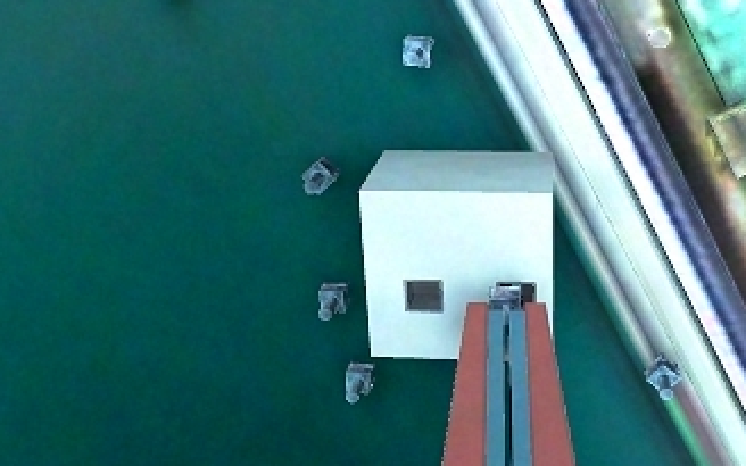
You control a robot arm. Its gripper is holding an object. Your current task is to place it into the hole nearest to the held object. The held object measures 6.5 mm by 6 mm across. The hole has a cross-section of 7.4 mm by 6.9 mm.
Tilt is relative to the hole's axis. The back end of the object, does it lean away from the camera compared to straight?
Yes
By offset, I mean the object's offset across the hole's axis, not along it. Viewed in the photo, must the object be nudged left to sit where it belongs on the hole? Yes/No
No
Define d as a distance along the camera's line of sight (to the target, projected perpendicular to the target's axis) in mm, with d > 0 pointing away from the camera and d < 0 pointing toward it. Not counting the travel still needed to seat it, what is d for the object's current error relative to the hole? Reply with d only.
-2.4
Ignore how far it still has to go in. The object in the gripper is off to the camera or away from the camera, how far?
To the camera, 2.4 mm.
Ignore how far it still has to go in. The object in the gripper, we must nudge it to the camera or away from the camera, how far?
Away from the camera, 2.4 mm.
